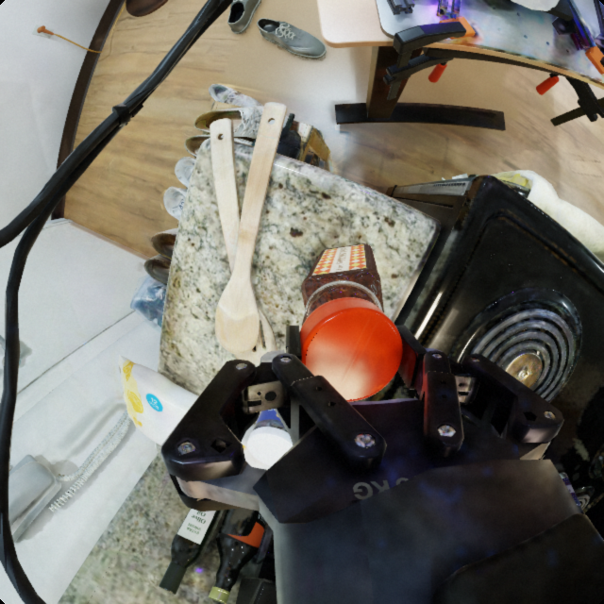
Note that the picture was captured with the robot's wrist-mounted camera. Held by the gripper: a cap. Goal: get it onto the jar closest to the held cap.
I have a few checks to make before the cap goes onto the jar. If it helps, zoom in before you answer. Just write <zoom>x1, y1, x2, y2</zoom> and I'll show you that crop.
<zoom>250, 260, 410, 420</zoom>
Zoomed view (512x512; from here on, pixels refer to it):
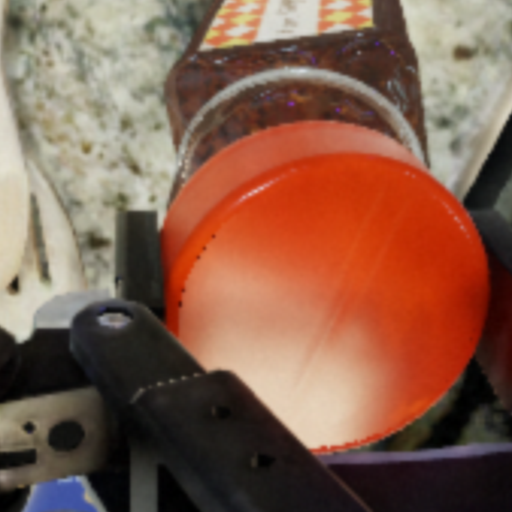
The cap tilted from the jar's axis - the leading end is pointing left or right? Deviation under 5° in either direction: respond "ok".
Left
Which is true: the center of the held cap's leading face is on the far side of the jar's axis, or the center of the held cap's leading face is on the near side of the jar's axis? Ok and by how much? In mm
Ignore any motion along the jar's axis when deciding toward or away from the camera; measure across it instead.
1 mm to the far side
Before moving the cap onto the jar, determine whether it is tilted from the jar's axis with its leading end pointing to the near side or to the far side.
Far side
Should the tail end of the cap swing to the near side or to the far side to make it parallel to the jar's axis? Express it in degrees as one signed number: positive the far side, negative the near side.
7
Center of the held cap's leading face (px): (307, 266)
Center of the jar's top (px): (294, 233)
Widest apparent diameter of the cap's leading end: 307 px
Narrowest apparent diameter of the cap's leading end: 270 px
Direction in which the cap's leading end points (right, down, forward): [-0.06, -0.26, 0.96]
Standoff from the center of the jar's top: 11 mm
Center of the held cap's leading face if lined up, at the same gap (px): (290, 260)
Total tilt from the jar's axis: 15°
